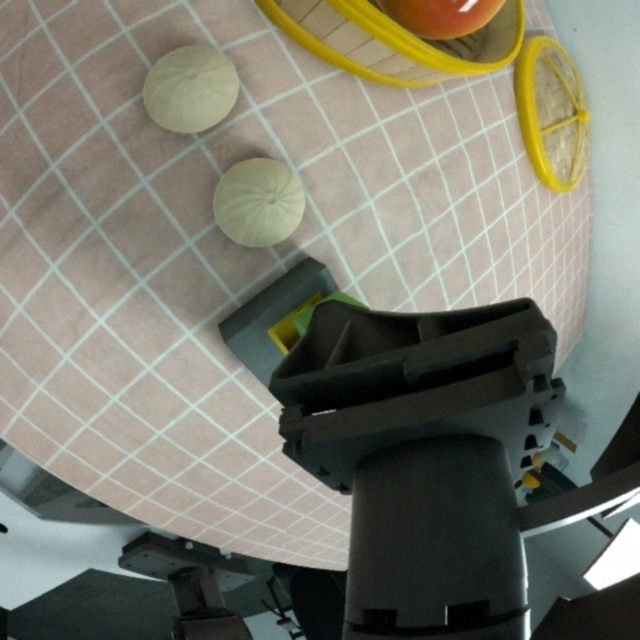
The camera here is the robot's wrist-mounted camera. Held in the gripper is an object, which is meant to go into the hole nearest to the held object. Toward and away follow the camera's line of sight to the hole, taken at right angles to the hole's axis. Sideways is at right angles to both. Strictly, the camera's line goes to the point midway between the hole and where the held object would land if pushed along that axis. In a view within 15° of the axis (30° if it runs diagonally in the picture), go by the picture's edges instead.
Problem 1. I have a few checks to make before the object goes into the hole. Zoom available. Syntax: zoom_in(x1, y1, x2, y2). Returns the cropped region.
zoom_in(230, 250, 400, 420)
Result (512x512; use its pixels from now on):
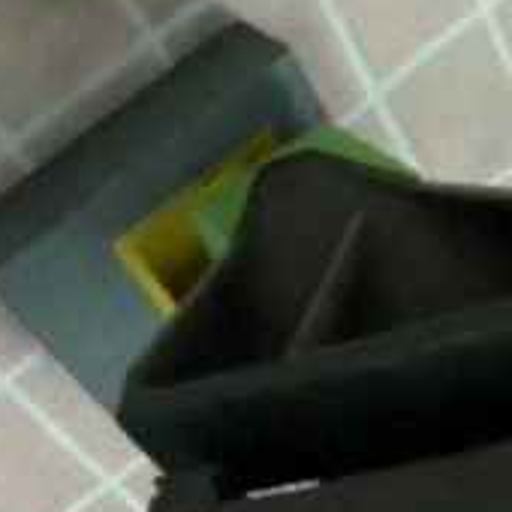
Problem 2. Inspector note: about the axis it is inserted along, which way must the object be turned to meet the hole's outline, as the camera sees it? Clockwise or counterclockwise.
counterclockwise
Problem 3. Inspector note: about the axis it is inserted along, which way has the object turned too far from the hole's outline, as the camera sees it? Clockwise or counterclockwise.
clockwise
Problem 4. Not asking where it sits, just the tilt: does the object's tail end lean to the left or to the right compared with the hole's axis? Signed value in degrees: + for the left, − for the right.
-1
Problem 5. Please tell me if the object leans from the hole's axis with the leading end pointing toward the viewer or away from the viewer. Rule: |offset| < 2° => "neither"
neither
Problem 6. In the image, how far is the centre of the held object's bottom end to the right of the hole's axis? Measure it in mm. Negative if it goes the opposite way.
11.2
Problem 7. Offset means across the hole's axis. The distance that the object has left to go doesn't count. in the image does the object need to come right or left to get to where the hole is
left
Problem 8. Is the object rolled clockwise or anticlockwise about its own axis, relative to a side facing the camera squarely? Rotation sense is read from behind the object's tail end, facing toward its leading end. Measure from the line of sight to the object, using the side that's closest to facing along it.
clockwise
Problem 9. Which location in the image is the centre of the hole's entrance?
[236, 250]
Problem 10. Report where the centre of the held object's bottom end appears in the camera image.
[284, 225]
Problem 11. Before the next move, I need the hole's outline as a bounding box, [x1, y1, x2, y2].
[128, 142, 333, 350]
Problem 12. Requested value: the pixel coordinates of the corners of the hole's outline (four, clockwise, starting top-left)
[128, 246], [264, 142], [333, 254], [210, 350]
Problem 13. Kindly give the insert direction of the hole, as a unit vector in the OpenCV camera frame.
[-0.42, -0.39, 0.82]
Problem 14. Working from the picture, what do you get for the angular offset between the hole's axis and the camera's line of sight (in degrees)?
35°
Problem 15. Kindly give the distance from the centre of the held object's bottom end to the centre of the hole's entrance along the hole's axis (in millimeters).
7.5 mm
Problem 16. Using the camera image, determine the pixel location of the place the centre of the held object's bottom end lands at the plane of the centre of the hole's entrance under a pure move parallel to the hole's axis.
[269, 211]
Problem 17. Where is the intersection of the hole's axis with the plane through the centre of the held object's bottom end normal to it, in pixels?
[250, 265]
